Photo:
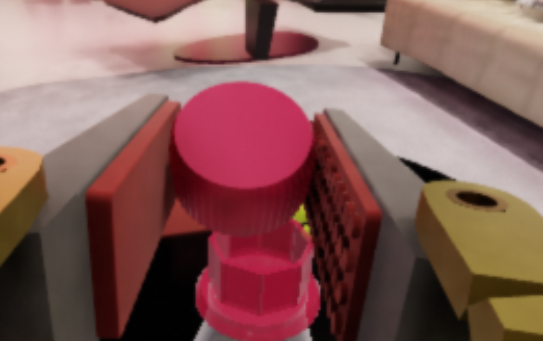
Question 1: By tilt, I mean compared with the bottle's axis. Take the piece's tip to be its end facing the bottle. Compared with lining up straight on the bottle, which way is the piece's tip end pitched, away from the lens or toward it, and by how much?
Away from the lens, 26°
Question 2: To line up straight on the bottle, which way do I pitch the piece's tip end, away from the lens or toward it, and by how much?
Toward the lens, 26°
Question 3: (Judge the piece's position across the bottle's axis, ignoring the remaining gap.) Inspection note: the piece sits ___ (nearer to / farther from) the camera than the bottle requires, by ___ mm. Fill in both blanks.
Farther from, 5 mm
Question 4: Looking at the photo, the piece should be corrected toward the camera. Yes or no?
Yes
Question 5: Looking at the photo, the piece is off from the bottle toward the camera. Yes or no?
No
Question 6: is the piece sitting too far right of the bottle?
no
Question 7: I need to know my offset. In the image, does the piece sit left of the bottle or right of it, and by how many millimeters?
Left of it, 5 mm
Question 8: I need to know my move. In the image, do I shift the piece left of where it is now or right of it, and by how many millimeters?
Right of it, 5 mm
